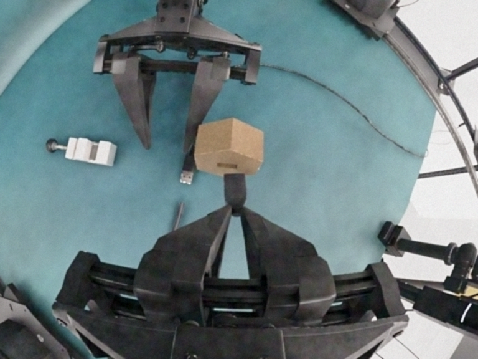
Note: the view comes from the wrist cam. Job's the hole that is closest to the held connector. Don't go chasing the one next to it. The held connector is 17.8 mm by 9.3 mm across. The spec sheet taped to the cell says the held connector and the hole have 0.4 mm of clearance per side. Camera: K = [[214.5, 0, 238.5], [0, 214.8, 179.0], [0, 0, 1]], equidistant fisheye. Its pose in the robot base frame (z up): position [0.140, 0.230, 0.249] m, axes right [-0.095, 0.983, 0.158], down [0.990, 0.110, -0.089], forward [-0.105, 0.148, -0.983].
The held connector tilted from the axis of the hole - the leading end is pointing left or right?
left

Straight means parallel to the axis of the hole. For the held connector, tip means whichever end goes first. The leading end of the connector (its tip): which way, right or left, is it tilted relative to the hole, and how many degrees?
Left, 5.9°

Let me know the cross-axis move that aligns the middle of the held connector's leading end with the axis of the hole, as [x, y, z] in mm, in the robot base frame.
[1.3, -5.6, -6.1]

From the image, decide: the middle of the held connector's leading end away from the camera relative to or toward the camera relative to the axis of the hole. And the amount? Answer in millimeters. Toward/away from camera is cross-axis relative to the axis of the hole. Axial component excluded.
Unclear from this view: probably between 11.0 mm toward and 1.0 mm toward. I'd look again from closer, or from another side.

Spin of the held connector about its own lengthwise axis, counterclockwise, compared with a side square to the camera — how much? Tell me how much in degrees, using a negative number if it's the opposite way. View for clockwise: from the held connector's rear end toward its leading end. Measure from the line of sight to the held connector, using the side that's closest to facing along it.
-5.2

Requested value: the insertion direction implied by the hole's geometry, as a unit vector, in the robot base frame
[-0.98, 0.00, -0.22]

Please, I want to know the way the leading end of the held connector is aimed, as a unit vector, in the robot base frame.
[-0.89, -0.08, -0.45]

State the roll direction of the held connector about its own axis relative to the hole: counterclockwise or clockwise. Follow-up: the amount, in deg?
counterclockwise, 2.4°

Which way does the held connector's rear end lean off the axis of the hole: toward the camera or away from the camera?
toward

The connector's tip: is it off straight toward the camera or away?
Away, by 14.0°.

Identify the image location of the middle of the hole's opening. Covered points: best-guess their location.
(227, 165)

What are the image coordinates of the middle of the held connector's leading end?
(234, 175)

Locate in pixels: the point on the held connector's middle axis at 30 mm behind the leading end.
(236, 209)

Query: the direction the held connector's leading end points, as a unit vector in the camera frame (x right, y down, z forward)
[-0.06, -0.85, 0.53]

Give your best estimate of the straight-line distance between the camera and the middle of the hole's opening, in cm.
18.4 cm

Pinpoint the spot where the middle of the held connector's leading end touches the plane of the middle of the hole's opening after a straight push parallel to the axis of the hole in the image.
(235, 163)
